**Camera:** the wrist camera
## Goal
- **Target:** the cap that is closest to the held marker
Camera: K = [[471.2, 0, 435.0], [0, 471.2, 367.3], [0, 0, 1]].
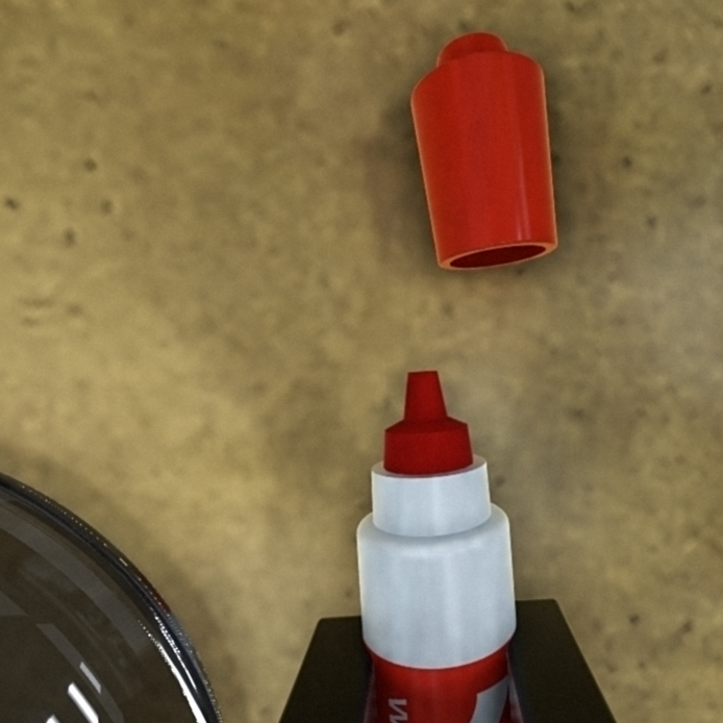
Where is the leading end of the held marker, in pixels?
x=422, y=371

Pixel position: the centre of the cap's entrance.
x=497, y=257

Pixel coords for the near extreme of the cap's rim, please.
x=500, y=247

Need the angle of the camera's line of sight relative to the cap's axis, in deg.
80 degrees

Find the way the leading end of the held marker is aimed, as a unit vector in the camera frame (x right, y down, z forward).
[-0.07, -1.00, -0.02]

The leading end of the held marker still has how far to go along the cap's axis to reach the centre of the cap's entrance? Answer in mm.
13.7 mm

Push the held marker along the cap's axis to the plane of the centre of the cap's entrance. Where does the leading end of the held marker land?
x=405, y=244

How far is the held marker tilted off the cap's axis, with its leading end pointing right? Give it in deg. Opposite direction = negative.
4

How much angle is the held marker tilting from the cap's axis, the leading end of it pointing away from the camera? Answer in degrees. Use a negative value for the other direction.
1

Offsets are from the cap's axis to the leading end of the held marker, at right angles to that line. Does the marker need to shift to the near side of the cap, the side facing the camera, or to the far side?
far

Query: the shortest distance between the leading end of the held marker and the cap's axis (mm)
19.3 mm
